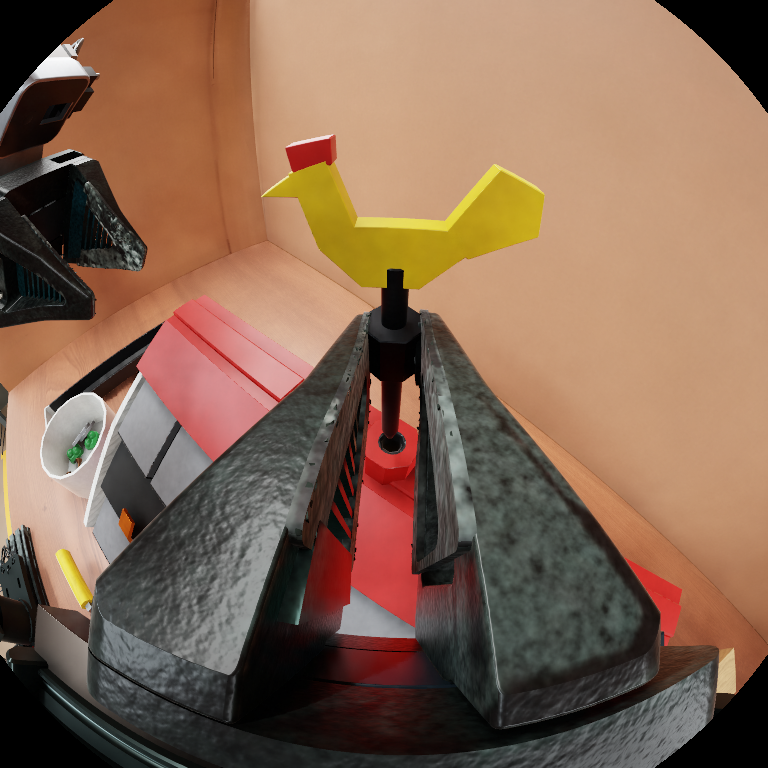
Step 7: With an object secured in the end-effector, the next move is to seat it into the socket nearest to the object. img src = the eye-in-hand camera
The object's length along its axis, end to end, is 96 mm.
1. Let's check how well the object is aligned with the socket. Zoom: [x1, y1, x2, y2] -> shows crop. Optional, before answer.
[340, 380, 440, 480]
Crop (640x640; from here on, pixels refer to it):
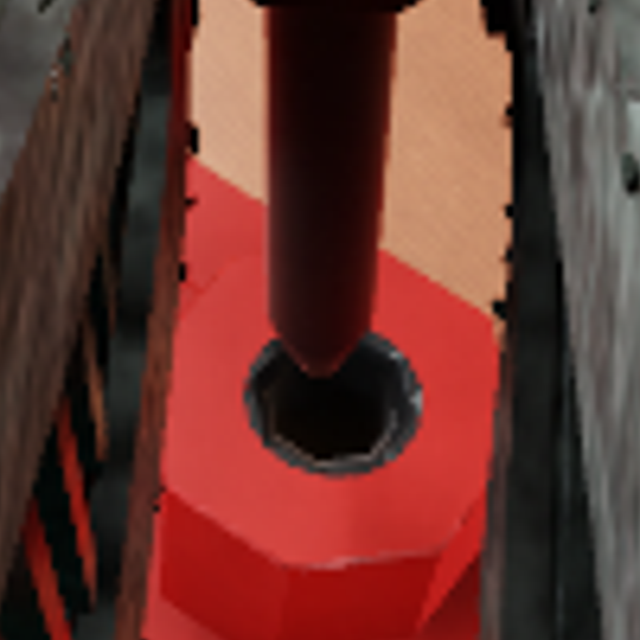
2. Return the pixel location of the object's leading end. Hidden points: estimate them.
[318, 358]
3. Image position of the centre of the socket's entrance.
[333, 397]
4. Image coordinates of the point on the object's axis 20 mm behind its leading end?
[326, 159]
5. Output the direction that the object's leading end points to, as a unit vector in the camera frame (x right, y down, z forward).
[0.00, 0.62, 0.78]
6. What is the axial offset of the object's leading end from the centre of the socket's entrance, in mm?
8.0
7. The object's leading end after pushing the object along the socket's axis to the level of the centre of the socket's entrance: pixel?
[307, 423]
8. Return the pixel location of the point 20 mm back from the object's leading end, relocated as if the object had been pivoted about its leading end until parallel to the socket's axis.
[352, 157]
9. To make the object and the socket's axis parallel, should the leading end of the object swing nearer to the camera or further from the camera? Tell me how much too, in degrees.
0.9° nearer
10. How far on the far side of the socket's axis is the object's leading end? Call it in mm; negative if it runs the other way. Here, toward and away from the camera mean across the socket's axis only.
-2.1
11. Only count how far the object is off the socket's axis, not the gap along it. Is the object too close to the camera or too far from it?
Too close
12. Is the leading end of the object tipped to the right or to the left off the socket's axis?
right
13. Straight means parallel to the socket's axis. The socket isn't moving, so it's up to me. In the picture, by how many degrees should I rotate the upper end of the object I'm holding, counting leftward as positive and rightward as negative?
-3.7°
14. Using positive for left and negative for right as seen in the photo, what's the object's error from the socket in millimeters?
+1.3 mm
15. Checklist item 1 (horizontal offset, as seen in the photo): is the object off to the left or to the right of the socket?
Left
